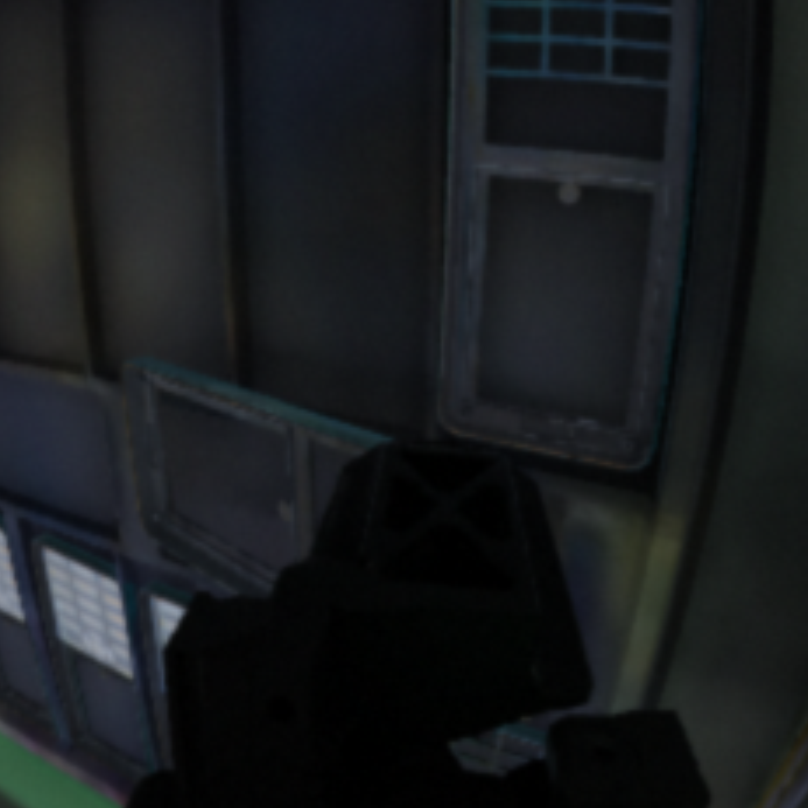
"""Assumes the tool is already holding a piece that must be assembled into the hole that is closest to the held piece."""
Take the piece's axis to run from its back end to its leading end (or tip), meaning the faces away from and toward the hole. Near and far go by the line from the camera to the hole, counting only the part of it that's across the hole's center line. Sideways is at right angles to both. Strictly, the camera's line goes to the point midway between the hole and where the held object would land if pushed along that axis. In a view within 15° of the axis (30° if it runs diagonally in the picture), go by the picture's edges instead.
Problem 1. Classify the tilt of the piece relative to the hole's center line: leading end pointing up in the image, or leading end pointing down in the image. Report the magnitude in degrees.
down, 13 degrees
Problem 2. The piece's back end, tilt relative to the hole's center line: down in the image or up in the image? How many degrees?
up, 13 degrees
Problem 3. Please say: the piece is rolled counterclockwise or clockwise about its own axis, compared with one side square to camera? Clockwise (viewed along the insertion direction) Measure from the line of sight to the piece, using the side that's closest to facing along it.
clockwise
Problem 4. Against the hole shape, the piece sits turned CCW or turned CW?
CCW
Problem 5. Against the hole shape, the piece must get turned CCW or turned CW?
CW
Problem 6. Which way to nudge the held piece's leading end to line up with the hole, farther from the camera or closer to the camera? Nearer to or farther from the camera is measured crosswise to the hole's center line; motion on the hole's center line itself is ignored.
farther
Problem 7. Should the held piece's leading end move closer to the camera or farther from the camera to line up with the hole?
farther
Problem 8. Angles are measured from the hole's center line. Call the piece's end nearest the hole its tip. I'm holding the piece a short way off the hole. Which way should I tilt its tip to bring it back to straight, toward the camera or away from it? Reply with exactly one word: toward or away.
away
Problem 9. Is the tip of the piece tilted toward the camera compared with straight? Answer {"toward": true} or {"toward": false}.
{"toward": true}
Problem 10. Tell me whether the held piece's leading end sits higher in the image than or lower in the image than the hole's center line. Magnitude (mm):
higher, 9.1 mm
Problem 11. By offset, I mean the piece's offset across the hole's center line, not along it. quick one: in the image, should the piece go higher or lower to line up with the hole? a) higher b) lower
b
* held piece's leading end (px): [296, 512]
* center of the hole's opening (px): [325, 533]
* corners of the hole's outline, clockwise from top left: [138, 400], [570, 493], [539, 678], [156, 558]
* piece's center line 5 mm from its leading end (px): [279, 519]
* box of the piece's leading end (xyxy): [142, 352, 544, 729]
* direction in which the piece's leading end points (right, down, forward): [0.70, -0.30, 0.65]
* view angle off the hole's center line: 41 degrees
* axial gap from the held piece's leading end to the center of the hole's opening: 37.1 mm
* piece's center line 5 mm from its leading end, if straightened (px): [284, 521]
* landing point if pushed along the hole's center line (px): [366, 454]
